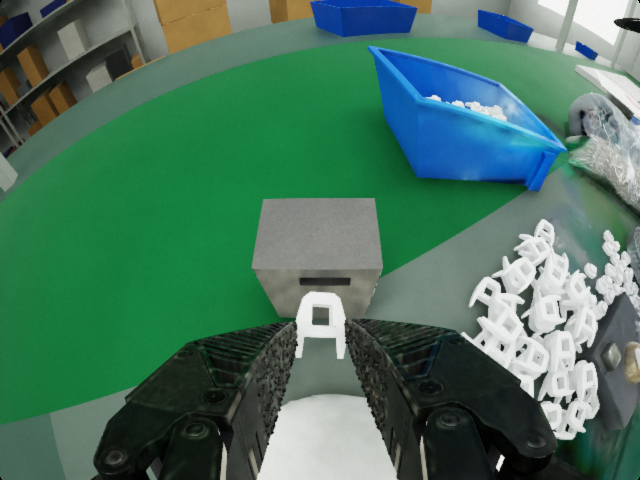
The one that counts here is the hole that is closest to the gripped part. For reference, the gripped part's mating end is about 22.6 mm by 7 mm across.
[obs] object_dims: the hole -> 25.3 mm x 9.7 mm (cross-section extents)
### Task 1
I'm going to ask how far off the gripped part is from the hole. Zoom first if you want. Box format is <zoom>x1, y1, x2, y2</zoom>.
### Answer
<zoom>220, 230, 370, 380</zoom>
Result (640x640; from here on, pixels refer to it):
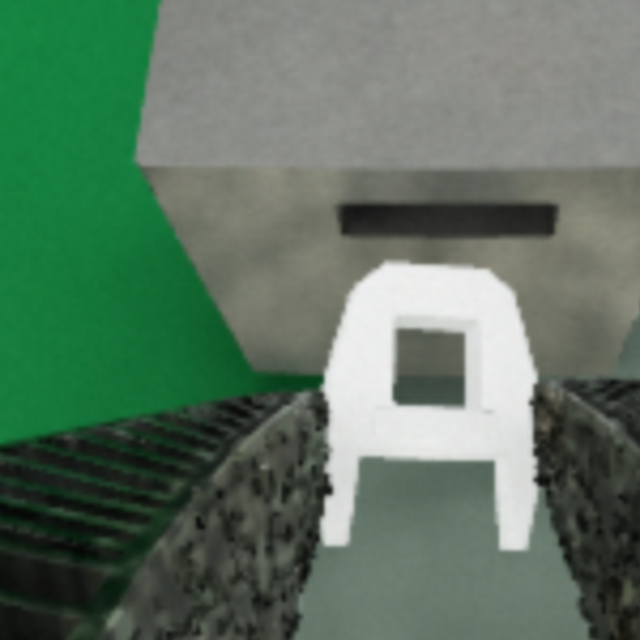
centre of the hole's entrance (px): (447, 220)
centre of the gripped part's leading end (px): (431, 271)
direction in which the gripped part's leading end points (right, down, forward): [0.01, -0.90, 0.43]
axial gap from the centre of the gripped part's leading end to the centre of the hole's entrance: 7.8 mm
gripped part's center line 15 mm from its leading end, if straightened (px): (429, 404)
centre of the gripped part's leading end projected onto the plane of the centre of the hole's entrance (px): (432, 206)
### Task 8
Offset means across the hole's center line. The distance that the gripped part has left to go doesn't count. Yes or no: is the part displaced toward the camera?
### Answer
Yes
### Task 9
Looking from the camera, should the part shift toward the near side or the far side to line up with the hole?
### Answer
Far side
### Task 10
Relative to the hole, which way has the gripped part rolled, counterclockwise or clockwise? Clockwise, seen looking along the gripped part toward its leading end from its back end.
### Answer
clockwise
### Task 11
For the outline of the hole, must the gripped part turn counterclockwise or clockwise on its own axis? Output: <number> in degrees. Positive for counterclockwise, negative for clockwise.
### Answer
15
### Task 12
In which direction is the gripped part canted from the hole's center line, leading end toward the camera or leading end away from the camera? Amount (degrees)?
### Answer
toward, 7°
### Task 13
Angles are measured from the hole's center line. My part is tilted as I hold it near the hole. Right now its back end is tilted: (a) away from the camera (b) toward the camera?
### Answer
a
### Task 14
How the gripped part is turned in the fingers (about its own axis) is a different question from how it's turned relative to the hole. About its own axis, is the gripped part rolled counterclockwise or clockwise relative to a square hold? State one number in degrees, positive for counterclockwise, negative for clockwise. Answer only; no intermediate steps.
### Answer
-14
